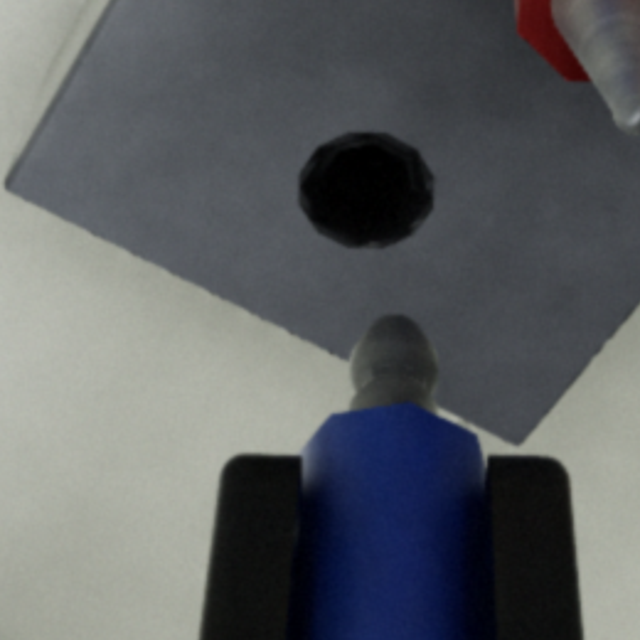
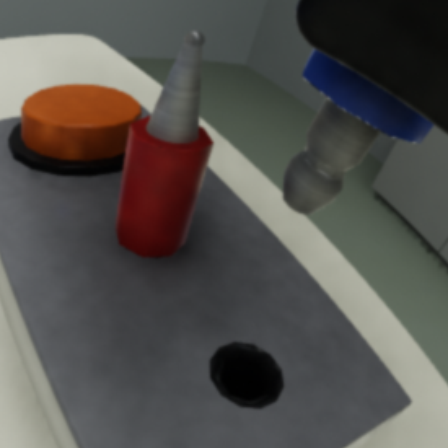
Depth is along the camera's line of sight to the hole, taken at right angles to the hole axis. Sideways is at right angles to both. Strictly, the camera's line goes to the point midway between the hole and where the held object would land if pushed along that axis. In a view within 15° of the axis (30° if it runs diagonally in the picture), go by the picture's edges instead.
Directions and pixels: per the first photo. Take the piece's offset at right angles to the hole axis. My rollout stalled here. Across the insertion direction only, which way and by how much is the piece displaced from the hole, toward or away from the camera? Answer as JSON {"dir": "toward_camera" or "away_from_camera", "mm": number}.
{"dir": "toward_camera", "mm": 5.8}
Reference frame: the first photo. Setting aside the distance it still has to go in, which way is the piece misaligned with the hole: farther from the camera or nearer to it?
Nearer
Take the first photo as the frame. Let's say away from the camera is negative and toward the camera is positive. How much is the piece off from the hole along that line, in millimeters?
+5.8 mm
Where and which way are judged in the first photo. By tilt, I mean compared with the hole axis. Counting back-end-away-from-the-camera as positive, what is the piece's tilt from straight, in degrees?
6 degrees
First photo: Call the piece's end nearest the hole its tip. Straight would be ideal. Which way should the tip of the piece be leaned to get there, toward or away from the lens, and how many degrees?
Away from the lens, 6°
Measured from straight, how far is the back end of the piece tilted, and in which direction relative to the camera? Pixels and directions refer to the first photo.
6°, away from the camera
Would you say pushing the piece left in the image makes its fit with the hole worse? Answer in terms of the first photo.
No
